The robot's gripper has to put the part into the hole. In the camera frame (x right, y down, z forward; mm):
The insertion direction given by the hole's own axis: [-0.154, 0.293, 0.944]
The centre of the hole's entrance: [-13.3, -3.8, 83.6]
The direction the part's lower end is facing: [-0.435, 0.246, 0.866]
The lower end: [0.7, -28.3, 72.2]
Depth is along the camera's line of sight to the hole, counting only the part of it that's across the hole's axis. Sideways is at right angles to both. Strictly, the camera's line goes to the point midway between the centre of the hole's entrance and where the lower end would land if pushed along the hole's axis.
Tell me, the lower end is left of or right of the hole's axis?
Right
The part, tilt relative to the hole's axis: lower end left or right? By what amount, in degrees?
Left, 17.0°
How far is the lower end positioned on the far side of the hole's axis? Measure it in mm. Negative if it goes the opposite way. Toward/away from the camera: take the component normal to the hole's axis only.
21.2
